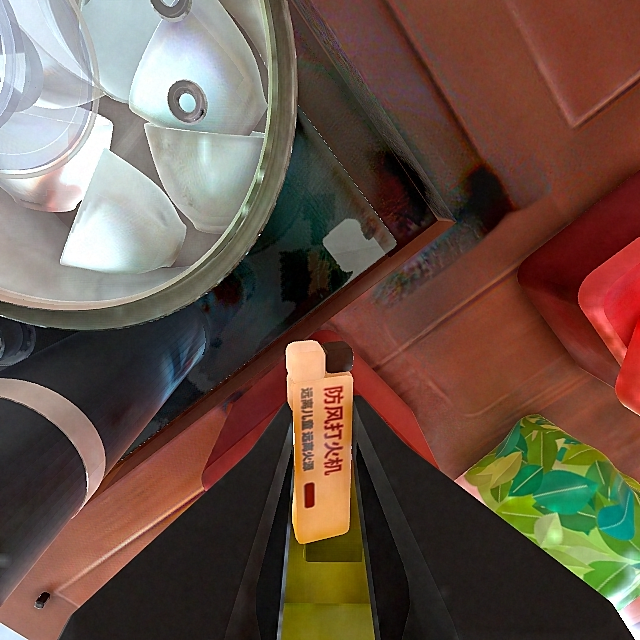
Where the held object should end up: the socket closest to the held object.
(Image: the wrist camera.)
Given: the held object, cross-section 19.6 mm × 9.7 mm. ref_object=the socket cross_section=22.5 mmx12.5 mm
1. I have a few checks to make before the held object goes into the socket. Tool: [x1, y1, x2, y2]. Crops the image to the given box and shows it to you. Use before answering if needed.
[170, 340, 470, 640]
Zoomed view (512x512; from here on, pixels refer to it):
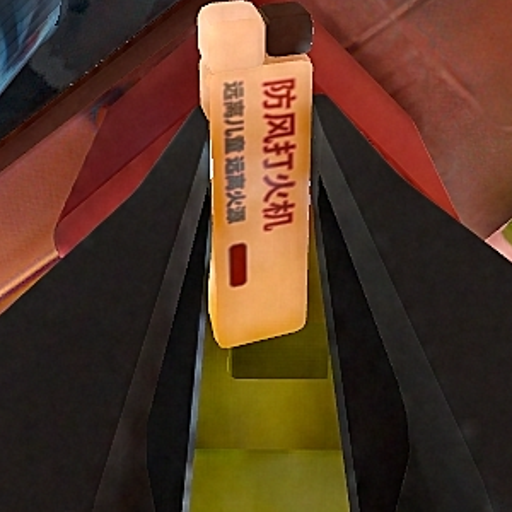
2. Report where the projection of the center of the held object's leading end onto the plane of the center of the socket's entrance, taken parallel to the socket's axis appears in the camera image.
(257, 327)
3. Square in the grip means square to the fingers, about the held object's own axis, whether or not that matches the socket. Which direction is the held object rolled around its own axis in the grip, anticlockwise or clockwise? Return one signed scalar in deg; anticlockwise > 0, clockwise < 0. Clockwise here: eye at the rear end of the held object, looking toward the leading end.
14
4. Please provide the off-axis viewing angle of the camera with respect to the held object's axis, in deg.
41
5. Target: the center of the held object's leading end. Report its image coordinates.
(257, 322)
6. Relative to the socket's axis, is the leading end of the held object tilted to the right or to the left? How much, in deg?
1° right
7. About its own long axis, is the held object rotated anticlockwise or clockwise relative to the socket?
anticlockwise
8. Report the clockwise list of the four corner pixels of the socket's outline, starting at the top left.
(229, 322), (333, 322), (341, 379), (226, 378)
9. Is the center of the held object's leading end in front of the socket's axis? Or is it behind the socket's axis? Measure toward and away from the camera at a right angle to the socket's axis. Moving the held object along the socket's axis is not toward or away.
behind
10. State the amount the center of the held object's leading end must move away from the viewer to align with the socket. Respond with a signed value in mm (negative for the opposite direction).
-5
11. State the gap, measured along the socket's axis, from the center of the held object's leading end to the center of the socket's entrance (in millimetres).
1
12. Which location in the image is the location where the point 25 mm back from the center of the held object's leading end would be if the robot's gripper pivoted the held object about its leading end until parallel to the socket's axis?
(259, 227)
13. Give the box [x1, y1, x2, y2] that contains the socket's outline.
[226, 322, 341, 379]
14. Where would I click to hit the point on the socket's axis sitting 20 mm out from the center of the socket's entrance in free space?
(285, 272)
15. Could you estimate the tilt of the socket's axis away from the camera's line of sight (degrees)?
39
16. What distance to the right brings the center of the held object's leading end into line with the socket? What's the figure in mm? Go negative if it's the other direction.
5
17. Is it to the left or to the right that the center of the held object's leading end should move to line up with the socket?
right
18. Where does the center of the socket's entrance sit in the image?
(282, 349)
